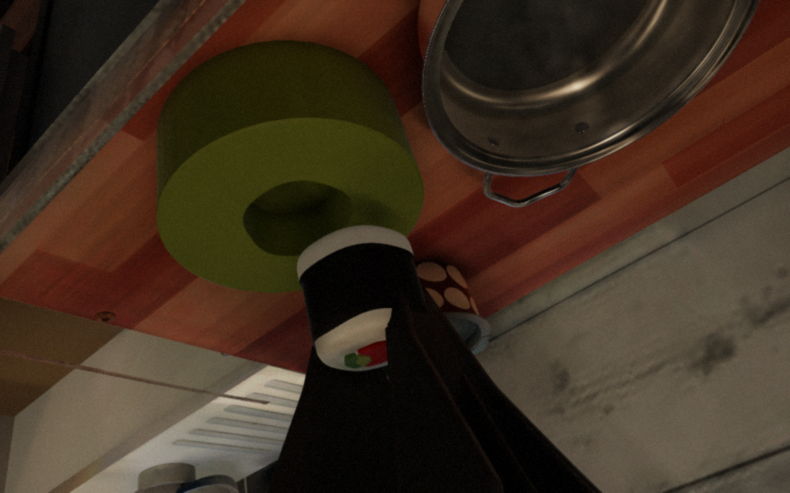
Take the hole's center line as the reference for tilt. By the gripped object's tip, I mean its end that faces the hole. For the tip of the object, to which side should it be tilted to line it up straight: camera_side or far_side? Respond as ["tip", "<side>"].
["tip", "far_side"]

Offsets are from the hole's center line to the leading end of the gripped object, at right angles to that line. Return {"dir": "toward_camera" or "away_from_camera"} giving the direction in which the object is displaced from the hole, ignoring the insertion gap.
{"dir": "toward_camera"}

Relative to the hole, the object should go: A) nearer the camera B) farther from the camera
B

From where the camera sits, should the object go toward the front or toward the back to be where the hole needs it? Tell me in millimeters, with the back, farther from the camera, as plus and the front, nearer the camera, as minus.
+3.8 mm

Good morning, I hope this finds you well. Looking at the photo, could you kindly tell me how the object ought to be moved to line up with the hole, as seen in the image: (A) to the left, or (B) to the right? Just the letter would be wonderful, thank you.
A

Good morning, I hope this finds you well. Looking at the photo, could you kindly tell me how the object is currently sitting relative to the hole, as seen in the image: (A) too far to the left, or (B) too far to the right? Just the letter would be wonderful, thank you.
B
